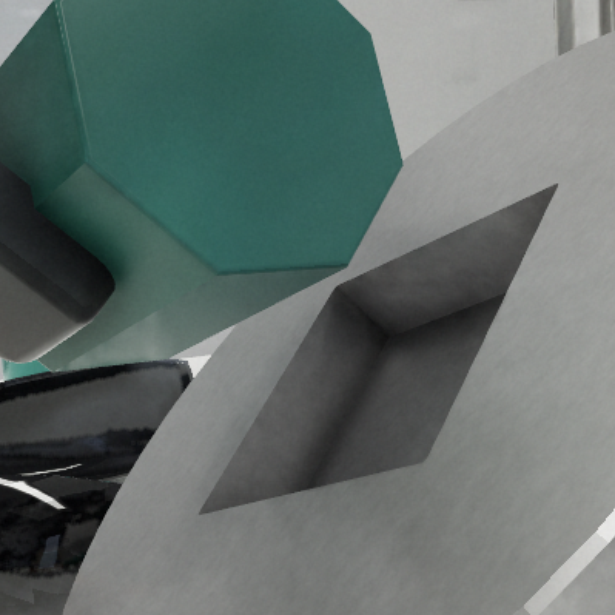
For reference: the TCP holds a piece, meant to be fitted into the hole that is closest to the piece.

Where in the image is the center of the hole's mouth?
x=370, y=355

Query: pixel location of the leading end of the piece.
x=275, y=270

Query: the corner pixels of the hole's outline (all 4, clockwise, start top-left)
x=335, y=286, x=559, y=181, x=425, y=462, x=196, y=515

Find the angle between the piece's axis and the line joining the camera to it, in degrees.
75

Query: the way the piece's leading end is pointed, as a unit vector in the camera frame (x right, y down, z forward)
[0.71, 0.62, 0.32]

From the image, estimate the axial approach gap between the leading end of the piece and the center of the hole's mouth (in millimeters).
12.1

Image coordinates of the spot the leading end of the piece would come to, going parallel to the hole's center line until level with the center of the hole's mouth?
x=345, y=335

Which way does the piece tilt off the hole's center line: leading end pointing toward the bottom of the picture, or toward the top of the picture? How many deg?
2° up

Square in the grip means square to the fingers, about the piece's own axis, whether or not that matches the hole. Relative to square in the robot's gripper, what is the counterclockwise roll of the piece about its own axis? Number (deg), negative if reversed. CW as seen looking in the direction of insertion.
1

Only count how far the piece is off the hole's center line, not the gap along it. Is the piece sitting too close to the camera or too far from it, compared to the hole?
Too far

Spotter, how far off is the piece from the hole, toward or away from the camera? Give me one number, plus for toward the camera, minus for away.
-11.1 mm

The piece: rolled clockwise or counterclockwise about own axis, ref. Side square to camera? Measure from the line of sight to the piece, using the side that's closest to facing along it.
Counterclockwise

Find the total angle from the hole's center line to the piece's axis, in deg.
2
